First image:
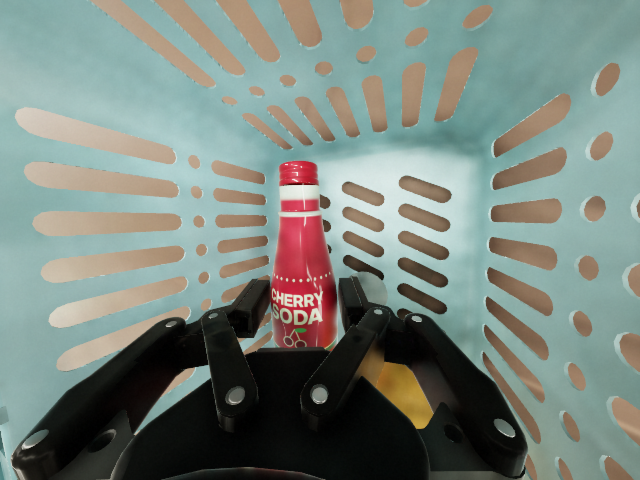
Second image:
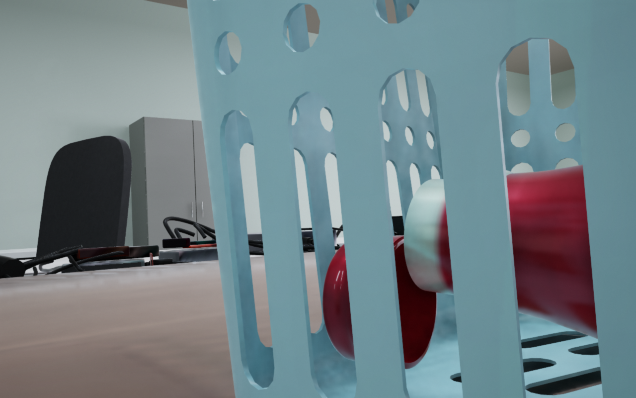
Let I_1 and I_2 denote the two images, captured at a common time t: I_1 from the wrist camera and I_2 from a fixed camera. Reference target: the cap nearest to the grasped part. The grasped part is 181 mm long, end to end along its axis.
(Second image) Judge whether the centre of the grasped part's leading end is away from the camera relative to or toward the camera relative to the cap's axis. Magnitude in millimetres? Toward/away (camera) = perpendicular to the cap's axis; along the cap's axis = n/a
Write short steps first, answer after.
The second image: leading end at (433, 234), cap at (411, 301)
The first image: leading end at (299, 186), cap at (299, 186)
Let g be the gap along the axis, d the offset away from the second image's camera, and s the offset downward in the second image
s ≈ -16.6 mm
In the second image it looks 5.3 mm out along the axis: 0.89 g + 0.45 d + 0.03 s = 5.3
In the first image it looks 0.1 mm across the axis (right is positive): 0.93 d + 0.37 s = 0.1
Solving: g = 3.1 mm, d = 6.7 mm
So: 6.7 mm away
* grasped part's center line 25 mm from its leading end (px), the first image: (301, 221)
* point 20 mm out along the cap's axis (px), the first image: (300, 211)
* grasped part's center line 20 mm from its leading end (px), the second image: (510, 241)
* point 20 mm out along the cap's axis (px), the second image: (491, 305)
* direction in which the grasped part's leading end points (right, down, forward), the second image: [-0.76, -0.03, 0.65]
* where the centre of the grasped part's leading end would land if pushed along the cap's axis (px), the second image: (422, 235)
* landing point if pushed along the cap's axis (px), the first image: (299, 182)
